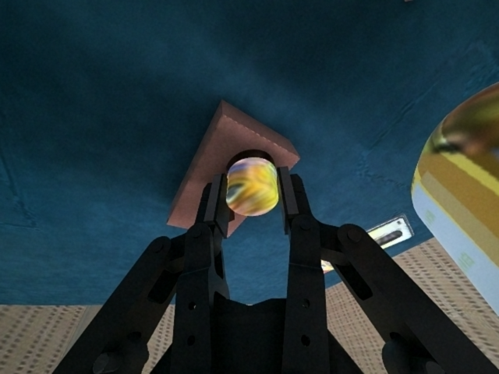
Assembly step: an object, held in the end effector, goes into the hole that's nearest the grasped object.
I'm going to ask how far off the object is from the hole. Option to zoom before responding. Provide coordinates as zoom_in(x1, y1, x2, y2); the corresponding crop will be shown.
zoom_in(210, 140, 310, 240)
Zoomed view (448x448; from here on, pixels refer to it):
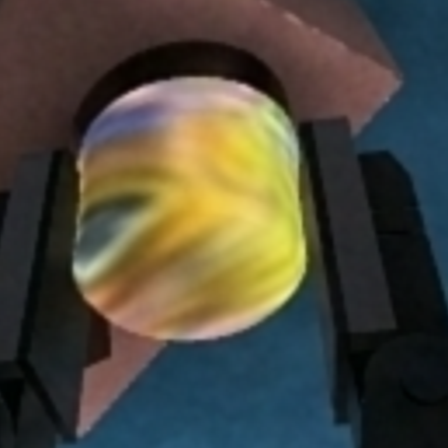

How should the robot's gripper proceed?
Swing the object's rear end 8° to the right and 4° nearer to the camera, pivoting on its leading end. Then push it straight in.

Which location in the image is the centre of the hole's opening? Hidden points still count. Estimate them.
(181, 138)

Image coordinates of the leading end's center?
(188, 161)

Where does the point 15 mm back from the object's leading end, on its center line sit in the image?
(190, 234)

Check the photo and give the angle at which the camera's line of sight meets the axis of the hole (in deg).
38

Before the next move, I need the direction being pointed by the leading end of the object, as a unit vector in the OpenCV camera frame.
[-0.01, -0.75, 0.67]

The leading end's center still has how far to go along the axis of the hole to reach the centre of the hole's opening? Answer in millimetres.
6.0 mm

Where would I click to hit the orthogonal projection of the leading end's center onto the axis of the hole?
(186, 161)

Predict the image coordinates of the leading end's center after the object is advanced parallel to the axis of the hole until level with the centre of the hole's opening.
(183, 138)
